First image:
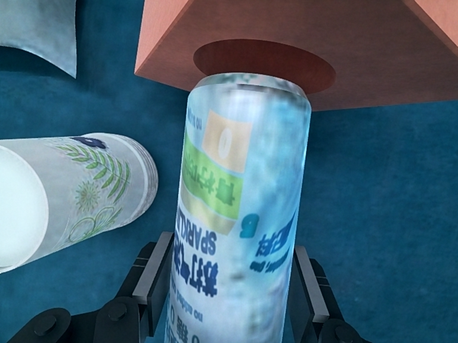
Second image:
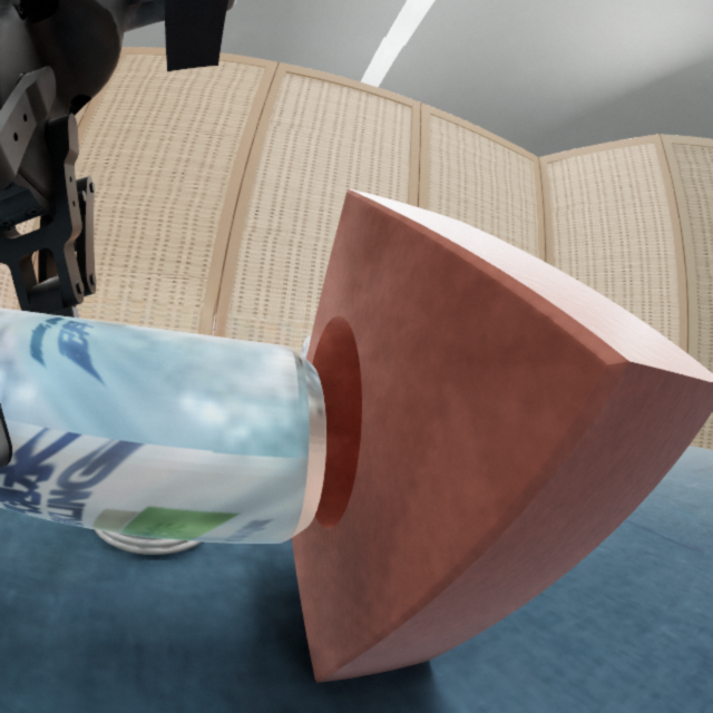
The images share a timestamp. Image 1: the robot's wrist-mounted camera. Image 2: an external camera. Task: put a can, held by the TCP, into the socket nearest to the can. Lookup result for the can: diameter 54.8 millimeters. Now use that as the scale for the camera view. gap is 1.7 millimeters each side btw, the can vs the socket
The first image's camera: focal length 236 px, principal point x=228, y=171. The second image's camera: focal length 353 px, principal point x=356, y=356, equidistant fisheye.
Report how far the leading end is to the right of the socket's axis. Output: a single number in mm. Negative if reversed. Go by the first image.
-3.7
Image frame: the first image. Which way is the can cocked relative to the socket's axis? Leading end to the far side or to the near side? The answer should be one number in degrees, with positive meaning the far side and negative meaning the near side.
1
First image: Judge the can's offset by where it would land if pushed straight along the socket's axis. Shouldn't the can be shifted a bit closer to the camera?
Yes
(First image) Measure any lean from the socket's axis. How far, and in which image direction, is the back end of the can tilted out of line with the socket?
4° to the right
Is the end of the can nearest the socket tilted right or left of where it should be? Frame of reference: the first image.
left
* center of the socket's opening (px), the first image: x=262, y=74
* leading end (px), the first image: x=250, y=91
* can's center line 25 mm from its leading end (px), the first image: x=244, y=146
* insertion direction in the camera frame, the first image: [0.18, -0.98, -0.08]
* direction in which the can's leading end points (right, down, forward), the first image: [0.11, -0.99, -0.06]
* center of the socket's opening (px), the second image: x=324, y=421
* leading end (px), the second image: x=299, y=445
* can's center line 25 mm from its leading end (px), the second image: x=211, y=439
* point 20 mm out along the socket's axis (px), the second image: x=251, y=416
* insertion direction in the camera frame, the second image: [0.94, 0.11, 0.32]
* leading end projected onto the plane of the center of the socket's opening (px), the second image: x=319, y=446
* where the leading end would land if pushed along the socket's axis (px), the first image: x=252, y=79
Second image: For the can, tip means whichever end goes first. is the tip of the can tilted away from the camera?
yes
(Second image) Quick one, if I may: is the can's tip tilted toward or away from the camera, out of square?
Away
